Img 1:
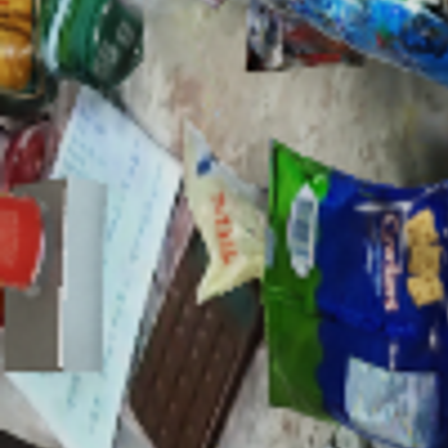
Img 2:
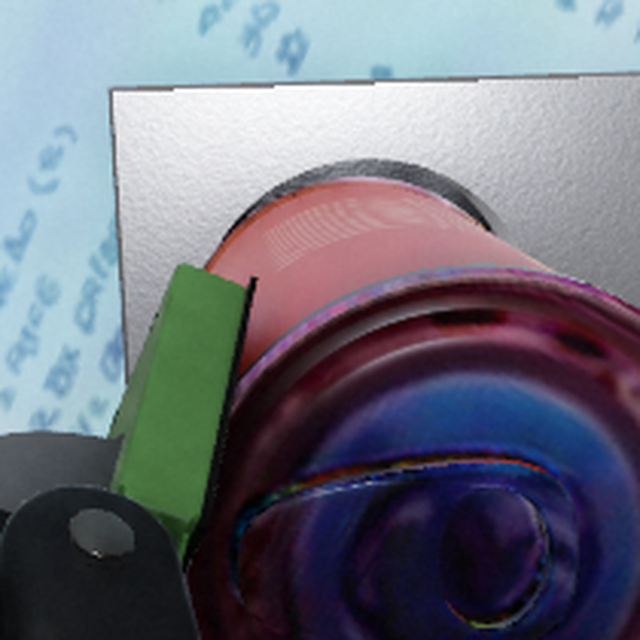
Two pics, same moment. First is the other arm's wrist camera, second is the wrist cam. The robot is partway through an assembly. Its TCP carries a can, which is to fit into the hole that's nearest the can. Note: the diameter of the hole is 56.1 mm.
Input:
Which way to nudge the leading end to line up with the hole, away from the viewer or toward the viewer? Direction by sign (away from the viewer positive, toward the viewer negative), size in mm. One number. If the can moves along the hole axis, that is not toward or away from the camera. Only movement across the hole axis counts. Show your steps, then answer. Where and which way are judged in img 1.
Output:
Img 1: leading end at (26, 243), hole at (34, 248)
Img 2: leading end at (356, 349), hole at (368, 331)
Let g be the gap along the axis, d the offset away from img 1's camera, and s the offset downward in img 1
s ≈ -2.4 mm
In img 1 it looks 5.8 mm out along the axis: 0.87 g + 0.5 d = 5.8
In img 2 it looks 1.2 mm out along the axis: 0.22 g + 0.76 d + 0.61 s = 1.2
Solving: g = 5.6 mm, d = 1.9 mm
=> -1.9
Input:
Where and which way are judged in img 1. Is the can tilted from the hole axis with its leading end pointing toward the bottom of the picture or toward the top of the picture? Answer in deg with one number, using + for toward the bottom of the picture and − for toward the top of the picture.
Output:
-1
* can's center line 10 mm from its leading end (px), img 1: (14, 241)
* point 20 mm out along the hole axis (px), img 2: (385, 356)
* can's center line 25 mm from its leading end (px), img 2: (379, 389)
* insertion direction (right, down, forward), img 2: [-0.10, -0.14, 0.98]
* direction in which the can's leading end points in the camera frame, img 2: [-0.12, -0.17, 0.98]
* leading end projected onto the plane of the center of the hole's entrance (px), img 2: (352, 342)
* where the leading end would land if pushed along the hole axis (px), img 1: (33, 244)
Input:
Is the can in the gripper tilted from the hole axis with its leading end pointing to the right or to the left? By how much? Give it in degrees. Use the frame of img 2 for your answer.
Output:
1° left
